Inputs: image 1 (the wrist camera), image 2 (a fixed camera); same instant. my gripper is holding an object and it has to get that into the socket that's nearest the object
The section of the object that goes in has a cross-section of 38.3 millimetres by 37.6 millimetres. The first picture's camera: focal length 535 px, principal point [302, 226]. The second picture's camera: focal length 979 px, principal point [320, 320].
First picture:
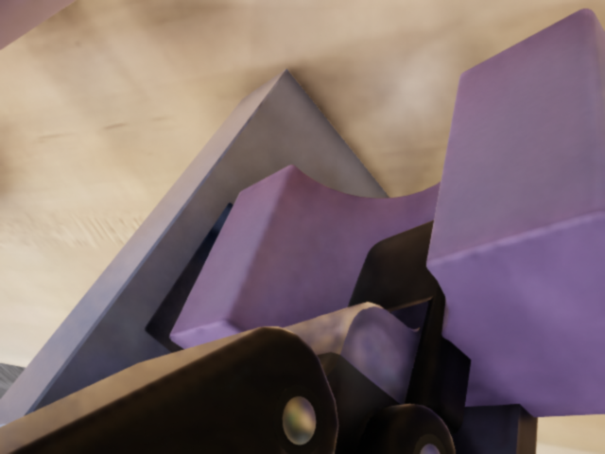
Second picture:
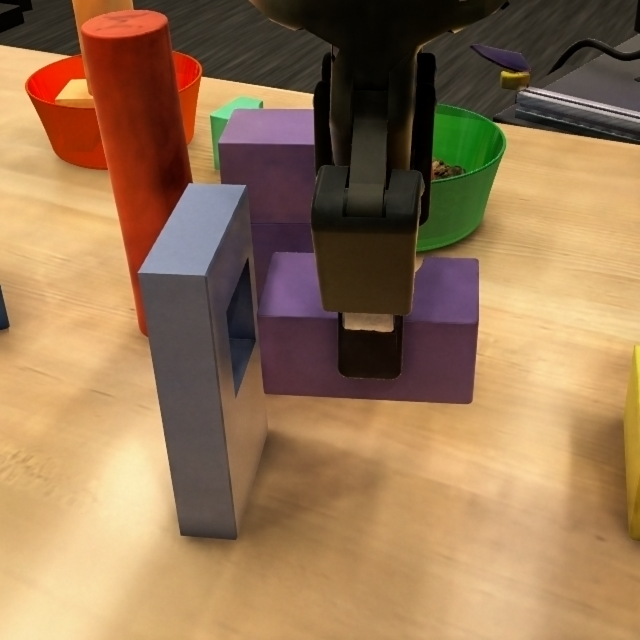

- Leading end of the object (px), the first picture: [268, 306]
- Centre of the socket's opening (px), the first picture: [248, 312]
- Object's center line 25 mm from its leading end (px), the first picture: [354, 282]
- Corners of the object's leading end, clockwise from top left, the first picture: [237, 191], [342, 284], [300, 429], [163, 338]
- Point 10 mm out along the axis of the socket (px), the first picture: [276, 305]
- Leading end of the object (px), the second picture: [267, 322]
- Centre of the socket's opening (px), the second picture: [242, 327]
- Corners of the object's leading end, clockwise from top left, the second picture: [271, 251], [278, 329], [263, 395], [254, 314]
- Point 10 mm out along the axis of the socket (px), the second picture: [268, 328]
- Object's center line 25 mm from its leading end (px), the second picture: [334, 325]
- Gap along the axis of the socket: 0.9 cm
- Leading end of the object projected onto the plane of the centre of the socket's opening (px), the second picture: [242, 321]
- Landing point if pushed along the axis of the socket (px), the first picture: [241, 313]
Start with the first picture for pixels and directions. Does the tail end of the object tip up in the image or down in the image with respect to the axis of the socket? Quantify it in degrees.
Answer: 1 degree up
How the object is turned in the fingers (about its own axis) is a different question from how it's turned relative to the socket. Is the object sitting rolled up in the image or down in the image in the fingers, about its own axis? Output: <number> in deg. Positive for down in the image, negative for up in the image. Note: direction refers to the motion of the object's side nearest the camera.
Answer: 6
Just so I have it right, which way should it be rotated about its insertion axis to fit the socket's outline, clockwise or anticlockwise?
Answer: Clockwise
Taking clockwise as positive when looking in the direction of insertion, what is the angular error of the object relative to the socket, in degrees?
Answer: -6°
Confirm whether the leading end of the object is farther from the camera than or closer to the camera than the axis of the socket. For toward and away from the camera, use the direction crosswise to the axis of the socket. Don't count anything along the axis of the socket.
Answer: Closer
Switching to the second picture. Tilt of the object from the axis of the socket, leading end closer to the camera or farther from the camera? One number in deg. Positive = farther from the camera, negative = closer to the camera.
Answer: -1
